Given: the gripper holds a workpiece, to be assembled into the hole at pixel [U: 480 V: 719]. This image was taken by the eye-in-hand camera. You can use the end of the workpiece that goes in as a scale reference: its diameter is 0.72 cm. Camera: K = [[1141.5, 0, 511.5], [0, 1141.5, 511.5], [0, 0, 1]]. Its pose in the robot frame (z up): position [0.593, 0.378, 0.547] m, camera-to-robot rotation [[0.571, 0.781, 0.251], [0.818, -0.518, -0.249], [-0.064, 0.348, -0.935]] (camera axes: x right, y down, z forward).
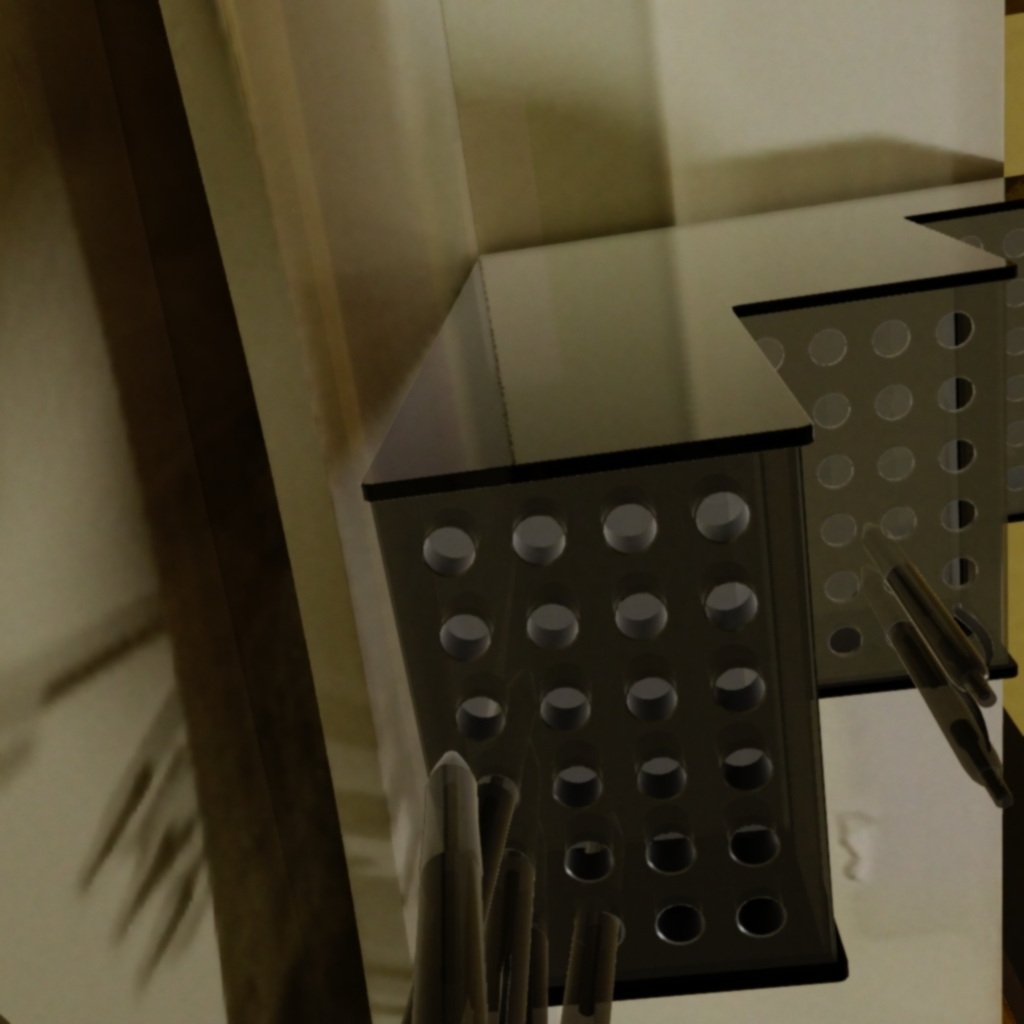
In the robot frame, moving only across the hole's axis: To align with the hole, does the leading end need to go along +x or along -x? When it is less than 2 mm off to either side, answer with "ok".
ok
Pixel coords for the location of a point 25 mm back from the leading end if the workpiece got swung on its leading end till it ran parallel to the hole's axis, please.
(437, 826)
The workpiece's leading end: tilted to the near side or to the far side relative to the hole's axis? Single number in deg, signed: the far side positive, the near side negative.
12
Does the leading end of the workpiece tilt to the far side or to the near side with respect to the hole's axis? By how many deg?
12° to the far side
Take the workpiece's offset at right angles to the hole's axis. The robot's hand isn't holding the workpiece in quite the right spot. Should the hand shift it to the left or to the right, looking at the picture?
It should shift it to the right.
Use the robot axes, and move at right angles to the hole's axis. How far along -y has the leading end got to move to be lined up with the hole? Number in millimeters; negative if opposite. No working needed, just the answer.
-7
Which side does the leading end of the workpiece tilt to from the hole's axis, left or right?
left
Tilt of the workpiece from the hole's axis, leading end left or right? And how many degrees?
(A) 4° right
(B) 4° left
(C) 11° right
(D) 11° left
B
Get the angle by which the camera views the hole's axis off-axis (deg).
31
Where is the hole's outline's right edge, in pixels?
(504, 723)
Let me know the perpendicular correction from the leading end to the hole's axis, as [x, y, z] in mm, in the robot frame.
[-0.9, 7.5, 0.0]
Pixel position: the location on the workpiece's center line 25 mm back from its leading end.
(451, 805)
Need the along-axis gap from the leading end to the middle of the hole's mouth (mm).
8
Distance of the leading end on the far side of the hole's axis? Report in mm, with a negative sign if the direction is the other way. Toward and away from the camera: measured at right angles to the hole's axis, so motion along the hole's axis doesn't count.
6
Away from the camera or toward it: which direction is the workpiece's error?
Away from the camera.
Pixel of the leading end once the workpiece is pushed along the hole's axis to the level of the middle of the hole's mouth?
(455, 737)
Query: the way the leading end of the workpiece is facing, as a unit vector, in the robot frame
[0.09, -0.20, -0.98]
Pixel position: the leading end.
(451, 757)
